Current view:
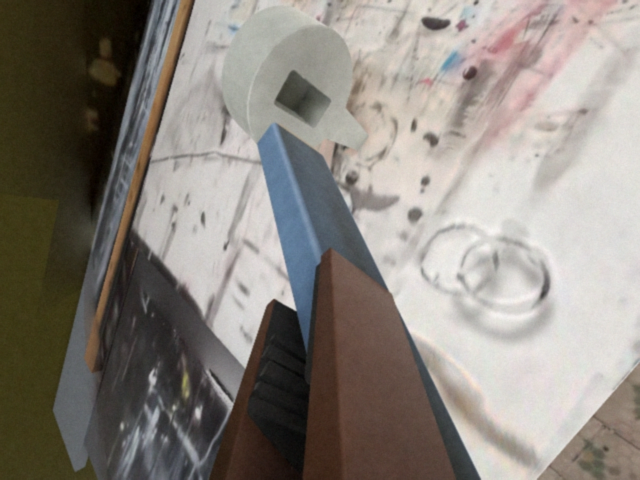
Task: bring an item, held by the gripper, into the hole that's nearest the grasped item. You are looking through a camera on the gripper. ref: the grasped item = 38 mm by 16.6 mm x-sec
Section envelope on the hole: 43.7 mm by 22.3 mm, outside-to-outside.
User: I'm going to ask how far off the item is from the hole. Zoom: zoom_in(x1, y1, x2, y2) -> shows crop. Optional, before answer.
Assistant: zoom_in(170, 0, 490, 320)
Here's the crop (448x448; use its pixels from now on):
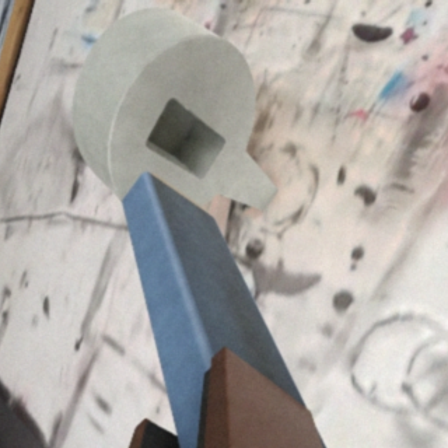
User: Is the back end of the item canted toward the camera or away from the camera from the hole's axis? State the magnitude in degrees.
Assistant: Toward, 20°
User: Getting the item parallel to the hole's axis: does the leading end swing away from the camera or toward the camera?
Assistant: Toward
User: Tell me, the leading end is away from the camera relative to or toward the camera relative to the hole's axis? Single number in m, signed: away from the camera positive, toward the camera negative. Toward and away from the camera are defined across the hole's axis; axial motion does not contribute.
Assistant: -0.0163
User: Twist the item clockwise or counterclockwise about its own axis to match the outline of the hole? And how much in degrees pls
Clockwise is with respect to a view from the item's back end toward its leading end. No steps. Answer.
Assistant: Counterclockwise, 1°
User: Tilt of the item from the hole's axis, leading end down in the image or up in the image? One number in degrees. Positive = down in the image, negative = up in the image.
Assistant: -12
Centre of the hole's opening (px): (188, 143)
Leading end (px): (168, 205)
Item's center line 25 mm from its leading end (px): (181, 241)
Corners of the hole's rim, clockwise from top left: (171, 95), (227, 140), (202, 180), (143, 145)
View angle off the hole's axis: 46°
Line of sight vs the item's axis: 33°
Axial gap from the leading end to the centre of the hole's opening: 0.0271 m
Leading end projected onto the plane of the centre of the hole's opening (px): (133, 172)
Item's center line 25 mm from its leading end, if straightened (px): (205, 240)
